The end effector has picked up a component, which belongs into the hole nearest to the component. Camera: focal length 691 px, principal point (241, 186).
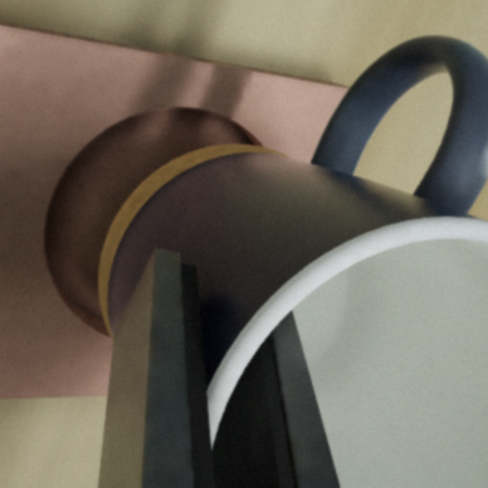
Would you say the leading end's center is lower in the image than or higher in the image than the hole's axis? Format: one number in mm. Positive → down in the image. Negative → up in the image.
7.7
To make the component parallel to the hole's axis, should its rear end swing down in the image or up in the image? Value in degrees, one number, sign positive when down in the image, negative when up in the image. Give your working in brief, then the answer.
Leading end at (229, 273)
50 mm back along its center line: (296, 336)
If it were straight, that would be at (308, 356)
The difference has a component of 21.6 px up in the image
At about 3.87 px/mm, that's 21.6 / 3.87 = 5.6 mm
Its rear end leans asin(5.6 / 50) = 6° that way, so its leading end points down in the image
Final answer: 6
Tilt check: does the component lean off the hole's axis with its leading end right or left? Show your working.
Leading end at (229, 273)
50 mm back along its center line: (296, 336)
If it were straight, that would be at (308, 356)
The difference has a component of 11.8 px left
At about 4.0 px/mm, that's 11.8 / 4.0 = 3.0 mm
Its rear end leans asin(3.0 / 50) = 3° that way, so its leading end points right
Final answer: Right
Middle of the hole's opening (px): (173, 231)
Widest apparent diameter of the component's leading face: 262 px
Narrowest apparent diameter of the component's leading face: 237 px
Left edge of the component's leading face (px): (98, 292)
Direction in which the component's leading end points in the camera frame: [-0.32, -0.17, 0.93]
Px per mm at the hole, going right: 3.1
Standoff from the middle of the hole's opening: 20.0 mm
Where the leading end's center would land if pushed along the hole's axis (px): (207, 249)
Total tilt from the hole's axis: 7°
